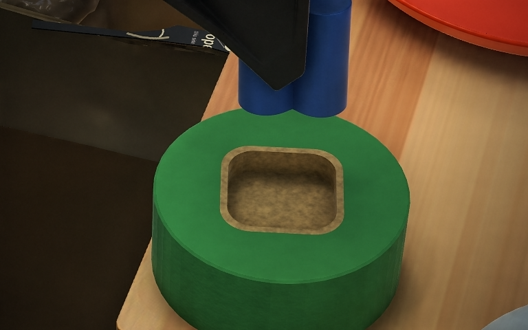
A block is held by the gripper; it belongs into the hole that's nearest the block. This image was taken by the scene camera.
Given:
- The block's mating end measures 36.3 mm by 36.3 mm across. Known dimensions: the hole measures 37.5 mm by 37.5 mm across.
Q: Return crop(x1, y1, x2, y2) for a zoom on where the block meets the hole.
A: crop(130, 10, 410, 290)
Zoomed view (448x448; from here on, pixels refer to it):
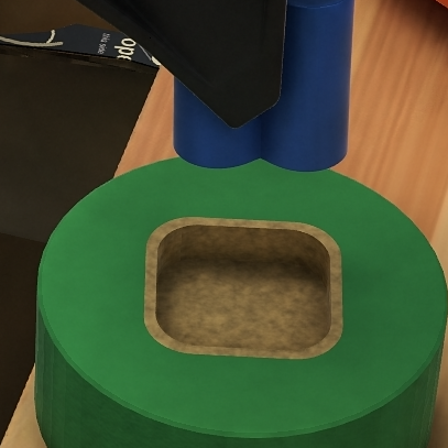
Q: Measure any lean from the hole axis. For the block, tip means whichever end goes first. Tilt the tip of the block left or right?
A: Left
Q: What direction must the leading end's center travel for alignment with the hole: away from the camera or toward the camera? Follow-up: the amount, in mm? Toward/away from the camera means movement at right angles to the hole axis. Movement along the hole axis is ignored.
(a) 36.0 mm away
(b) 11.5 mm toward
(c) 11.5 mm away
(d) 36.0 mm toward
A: b
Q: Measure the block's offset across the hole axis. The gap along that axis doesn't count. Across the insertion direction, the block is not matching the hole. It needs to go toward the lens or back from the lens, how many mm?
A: Toward the lens, 11.5 mm.
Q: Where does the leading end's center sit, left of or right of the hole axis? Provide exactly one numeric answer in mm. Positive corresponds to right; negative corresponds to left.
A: 0.9
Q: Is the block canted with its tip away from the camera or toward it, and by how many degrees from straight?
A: Tip toward the camera, 8.4°
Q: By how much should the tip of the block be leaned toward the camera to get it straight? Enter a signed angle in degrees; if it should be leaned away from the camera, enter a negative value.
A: -8.4°
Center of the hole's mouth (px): (243, 286)
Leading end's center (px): (261, 123)
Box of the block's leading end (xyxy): [170, 74, 348, 174]
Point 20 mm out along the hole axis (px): (249, 217)
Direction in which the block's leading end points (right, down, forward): [-0.02, 0.82, 0.57]
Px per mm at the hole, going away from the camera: 3.2
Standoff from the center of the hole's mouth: 36.4 mm
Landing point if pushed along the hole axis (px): (250, 250)
